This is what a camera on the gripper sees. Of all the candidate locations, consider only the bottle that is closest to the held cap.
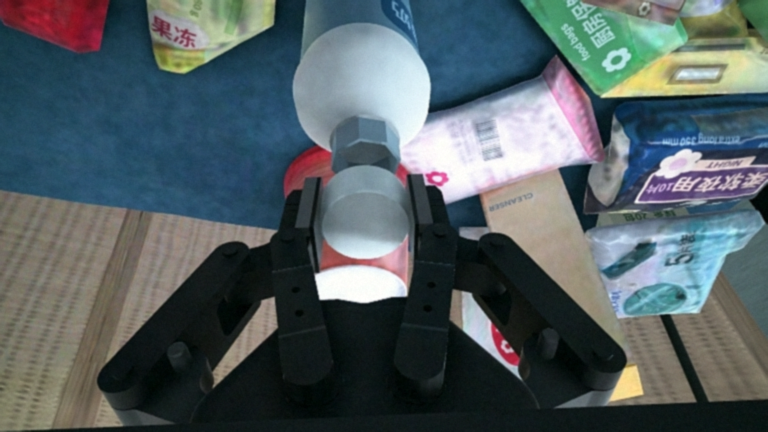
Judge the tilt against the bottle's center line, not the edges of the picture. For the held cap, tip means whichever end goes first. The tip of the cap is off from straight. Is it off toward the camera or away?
away
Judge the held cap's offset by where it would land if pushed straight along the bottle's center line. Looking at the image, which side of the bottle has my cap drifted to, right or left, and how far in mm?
Left, 1 mm
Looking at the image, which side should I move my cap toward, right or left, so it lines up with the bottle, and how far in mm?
Right, 1 mm
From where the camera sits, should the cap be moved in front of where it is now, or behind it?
in front
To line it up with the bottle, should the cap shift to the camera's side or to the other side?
the camera's side
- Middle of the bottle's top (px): (366, 164)
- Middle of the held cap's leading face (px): (364, 201)
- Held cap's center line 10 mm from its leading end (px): (365, 216)
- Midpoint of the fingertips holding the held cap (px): (365, 201)
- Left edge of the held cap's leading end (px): (321, 203)
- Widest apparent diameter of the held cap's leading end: 85 px
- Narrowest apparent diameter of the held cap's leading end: 68 px
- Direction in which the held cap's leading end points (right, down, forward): [-0.05, -0.62, 0.78]
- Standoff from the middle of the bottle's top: 16 mm
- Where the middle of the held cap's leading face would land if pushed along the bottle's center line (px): (363, 174)
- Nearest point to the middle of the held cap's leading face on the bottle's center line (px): (367, 192)
